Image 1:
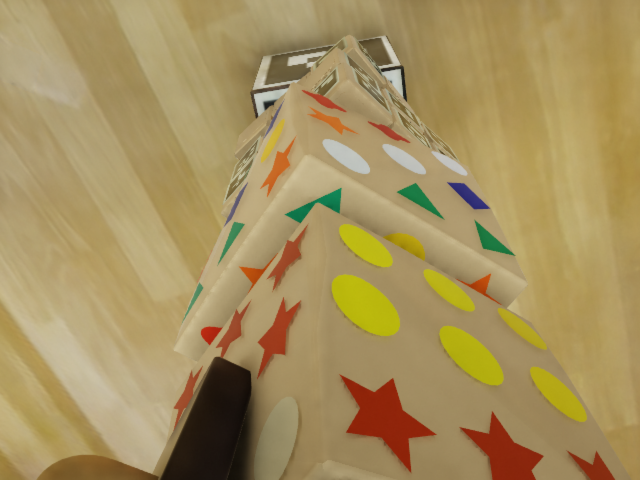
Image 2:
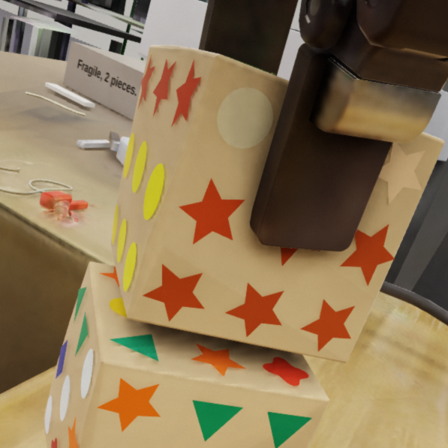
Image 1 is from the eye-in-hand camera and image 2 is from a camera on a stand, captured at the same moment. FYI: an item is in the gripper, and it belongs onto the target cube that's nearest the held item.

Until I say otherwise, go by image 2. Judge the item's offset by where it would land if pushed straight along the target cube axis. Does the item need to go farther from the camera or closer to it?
Closer to the camera, by 4.9 mm.
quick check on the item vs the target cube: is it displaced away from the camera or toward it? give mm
away from the camera, 4.9 mm
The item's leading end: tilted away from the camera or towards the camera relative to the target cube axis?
Towards
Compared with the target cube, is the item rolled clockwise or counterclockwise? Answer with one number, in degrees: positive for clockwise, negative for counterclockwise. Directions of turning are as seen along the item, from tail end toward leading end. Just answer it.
1
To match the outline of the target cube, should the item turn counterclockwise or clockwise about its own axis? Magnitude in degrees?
1° counterclockwise
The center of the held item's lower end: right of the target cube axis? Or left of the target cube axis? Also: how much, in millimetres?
2.1 mm right
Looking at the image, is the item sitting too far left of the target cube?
No
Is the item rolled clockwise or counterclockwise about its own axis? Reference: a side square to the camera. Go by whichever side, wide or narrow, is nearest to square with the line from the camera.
Counterclockwise
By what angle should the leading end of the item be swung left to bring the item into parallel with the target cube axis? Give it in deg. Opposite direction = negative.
1
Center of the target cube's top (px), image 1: (345, 322)
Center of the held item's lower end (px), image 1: (352, 354)
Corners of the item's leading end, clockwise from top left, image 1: (315, 196), (534, 318), (378, 469), (174, 389)
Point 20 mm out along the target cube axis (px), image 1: (350, 386)
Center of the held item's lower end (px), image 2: (216, 301)
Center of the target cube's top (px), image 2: (201, 321)
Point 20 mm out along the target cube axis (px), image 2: (225, 252)
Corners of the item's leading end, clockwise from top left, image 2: (107, 246), (278, 287), (347, 367), (125, 322)
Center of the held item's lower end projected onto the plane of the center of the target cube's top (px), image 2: (211, 316)
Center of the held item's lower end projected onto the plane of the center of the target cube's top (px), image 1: (350, 340)
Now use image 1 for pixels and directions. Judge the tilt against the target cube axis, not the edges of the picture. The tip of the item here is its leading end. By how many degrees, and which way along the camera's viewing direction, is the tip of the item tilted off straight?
3° toward the camera
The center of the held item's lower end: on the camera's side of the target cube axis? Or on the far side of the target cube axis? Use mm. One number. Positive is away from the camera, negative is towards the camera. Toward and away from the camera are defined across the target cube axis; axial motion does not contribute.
5.2
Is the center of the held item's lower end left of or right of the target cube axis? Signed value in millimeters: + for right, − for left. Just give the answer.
0.8
